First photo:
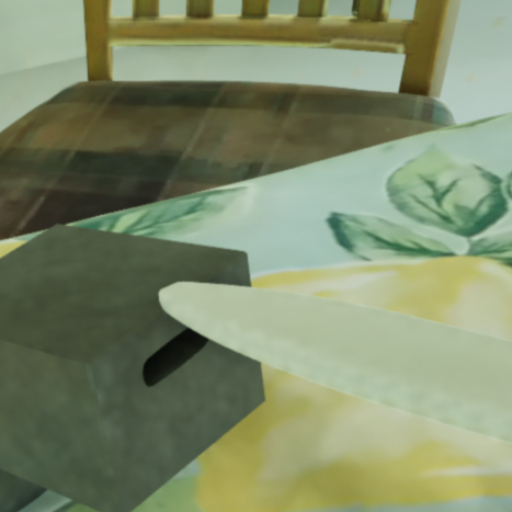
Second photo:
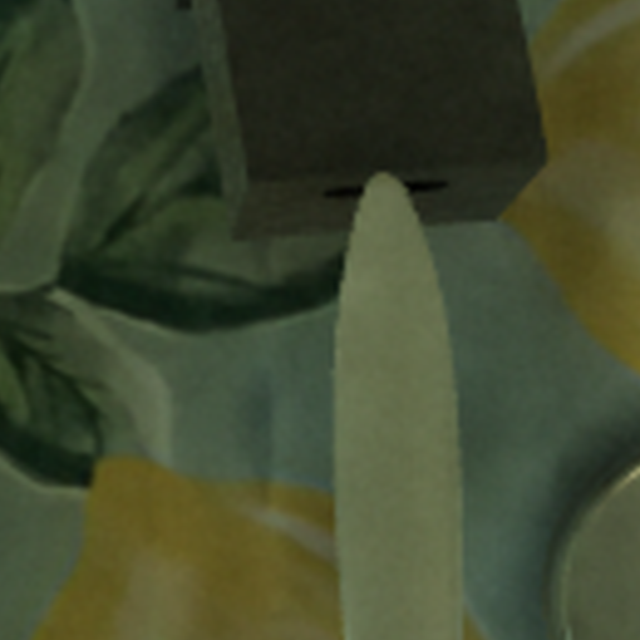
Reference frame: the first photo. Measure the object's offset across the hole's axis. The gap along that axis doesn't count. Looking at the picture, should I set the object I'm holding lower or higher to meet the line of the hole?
lower

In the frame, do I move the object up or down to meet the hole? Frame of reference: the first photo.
down

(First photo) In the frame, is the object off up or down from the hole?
up

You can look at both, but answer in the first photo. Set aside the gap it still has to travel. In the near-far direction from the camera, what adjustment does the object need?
Move it farther from the camera.

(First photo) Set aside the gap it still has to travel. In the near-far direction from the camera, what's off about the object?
It's too near the camera.

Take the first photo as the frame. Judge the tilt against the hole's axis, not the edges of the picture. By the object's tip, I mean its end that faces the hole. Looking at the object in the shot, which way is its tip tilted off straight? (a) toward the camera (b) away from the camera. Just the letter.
b

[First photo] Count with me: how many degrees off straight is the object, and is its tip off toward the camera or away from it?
4 degrees, away from the camera.

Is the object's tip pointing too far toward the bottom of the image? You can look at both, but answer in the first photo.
No
